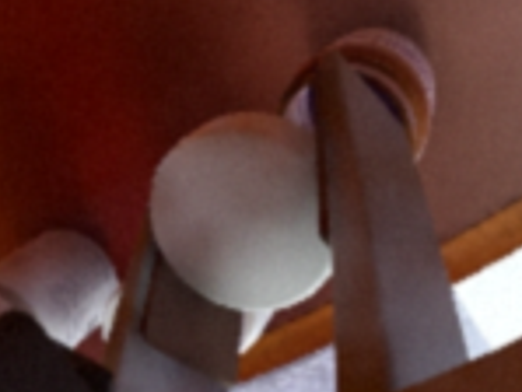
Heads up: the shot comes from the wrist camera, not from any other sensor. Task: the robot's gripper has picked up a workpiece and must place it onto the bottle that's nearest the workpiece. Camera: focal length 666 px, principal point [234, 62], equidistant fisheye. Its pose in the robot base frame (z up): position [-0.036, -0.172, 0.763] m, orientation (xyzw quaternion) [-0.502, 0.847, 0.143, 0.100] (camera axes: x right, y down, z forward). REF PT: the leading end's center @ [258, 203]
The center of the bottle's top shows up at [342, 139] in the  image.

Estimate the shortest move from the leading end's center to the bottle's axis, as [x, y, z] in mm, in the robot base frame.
[0.7, -14.5, 0.0]

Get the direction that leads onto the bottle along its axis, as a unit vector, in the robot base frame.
[0.00, 0.00, -1.00]

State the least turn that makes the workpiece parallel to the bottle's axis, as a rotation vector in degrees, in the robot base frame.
[3, 1, 0]

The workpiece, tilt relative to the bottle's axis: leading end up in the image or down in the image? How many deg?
3 degrees up

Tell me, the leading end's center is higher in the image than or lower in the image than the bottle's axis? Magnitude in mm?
8 mm lower

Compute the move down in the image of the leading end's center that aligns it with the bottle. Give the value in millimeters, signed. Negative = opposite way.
-8

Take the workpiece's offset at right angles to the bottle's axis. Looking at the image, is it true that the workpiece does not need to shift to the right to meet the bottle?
No

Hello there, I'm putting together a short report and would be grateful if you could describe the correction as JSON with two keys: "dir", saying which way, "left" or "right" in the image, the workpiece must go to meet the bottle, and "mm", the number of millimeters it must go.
{"dir": "right", "mm": 12}
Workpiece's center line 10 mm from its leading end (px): [240, 224]
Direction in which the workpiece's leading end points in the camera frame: [0.35, -0.19, 0.92]

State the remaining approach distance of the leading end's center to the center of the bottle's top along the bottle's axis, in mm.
Hard to tell at this size: probably 20 to 36 mm. A closer look would settle it.
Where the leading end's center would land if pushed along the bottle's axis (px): [287, 169]
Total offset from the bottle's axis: 14 mm
